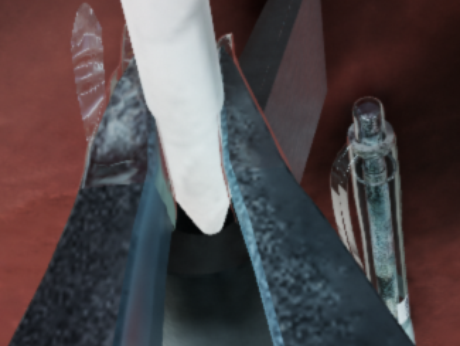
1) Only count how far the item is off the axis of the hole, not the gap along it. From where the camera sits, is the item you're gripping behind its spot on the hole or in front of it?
In front
